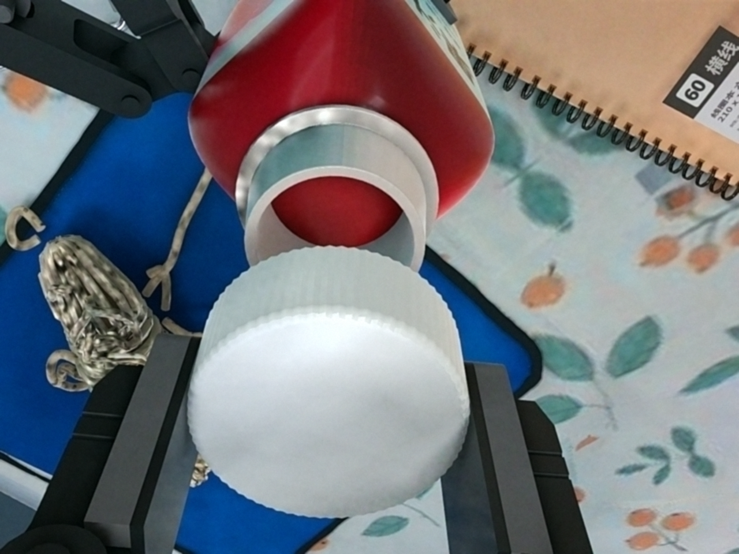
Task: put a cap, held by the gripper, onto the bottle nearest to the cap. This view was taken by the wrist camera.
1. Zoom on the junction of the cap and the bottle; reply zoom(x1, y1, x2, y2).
zoom(170, 70, 600, 500)
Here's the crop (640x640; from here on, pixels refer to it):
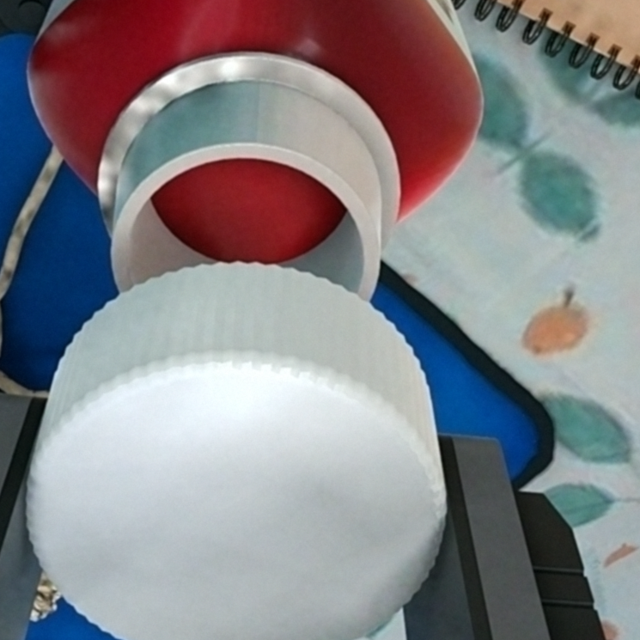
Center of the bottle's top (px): (245, 264)
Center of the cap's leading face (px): (241, 423)
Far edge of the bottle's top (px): (238, 371)
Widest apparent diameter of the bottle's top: 269 px
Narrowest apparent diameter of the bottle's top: 226 px
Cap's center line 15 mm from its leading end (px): (236, 521)
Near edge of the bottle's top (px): (253, 141)
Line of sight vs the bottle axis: 33 deg
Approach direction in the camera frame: [0.00, -0.57, 0.82]
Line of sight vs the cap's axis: 39 deg
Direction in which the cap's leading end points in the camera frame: [-0.01, -0.54, 0.84]
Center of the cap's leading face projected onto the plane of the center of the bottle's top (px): (249, 298)
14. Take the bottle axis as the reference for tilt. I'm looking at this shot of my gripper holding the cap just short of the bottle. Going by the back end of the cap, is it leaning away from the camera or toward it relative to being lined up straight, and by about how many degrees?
Toward the camera, 2°
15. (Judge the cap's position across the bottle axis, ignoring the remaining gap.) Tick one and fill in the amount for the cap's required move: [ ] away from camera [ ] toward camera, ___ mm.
Toward camera, 5 mm
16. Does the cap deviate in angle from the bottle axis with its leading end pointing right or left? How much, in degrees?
Left, 1 deg
